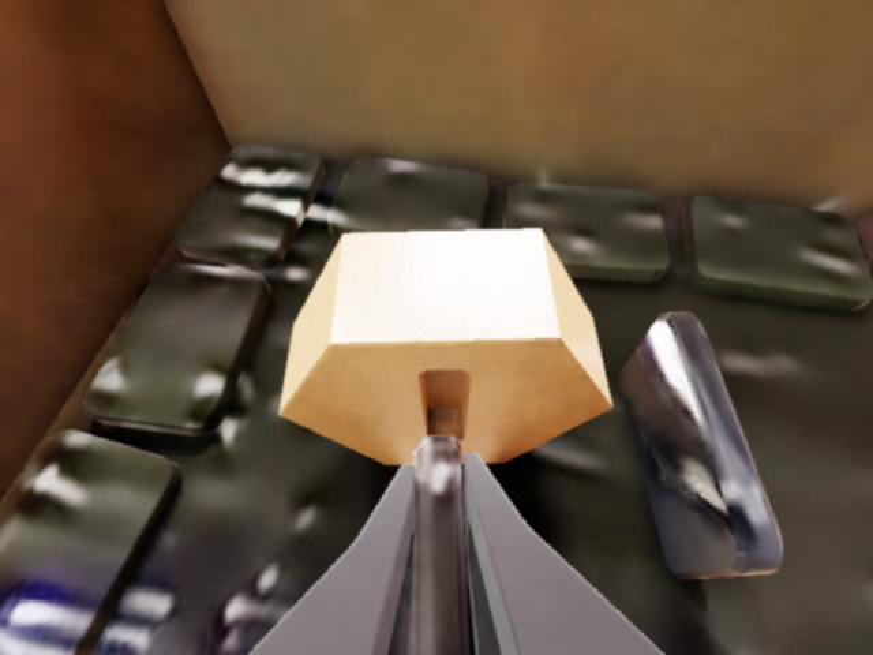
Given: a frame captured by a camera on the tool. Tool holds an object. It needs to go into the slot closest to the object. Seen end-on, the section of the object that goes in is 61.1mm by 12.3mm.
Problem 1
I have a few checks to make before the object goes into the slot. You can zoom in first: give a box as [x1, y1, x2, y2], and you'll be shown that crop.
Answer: [260, 165, 750, 655]
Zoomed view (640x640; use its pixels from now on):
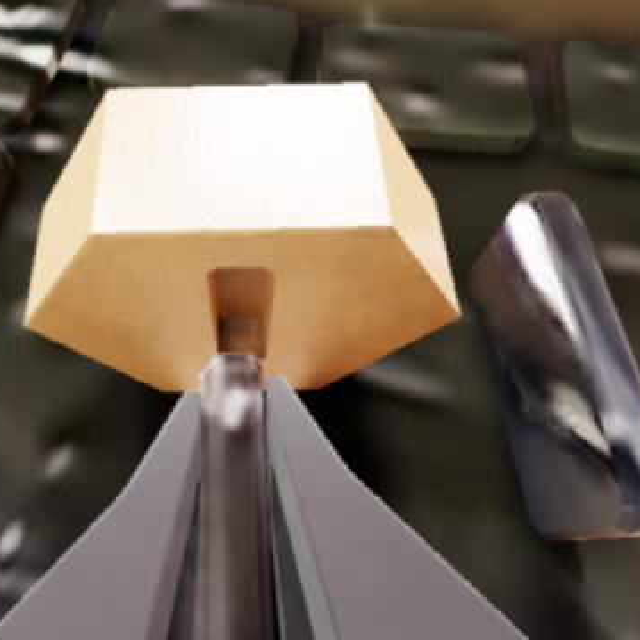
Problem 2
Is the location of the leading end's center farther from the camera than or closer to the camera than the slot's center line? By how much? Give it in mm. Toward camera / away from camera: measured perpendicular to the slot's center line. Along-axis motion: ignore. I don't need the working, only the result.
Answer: Closer, 3 mm
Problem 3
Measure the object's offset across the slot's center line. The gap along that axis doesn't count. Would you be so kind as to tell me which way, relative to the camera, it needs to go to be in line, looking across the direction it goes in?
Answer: Away from the camera
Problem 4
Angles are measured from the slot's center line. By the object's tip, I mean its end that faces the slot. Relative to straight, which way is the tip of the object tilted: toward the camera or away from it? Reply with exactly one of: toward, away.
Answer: toward
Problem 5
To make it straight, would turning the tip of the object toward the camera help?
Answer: No
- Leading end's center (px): (233, 371)
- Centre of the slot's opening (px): (241, 323)
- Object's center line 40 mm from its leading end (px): (237, 575)
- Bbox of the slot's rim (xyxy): [205, 266, 277, 362]
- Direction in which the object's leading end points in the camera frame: [-0.02, -0.91, 0.41]
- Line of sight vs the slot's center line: 69.9°
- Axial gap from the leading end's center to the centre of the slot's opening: 12 mm
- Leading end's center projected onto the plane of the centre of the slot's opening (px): (232, 319)
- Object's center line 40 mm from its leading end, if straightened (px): (237, 576)
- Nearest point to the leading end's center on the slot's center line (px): (243, 374)
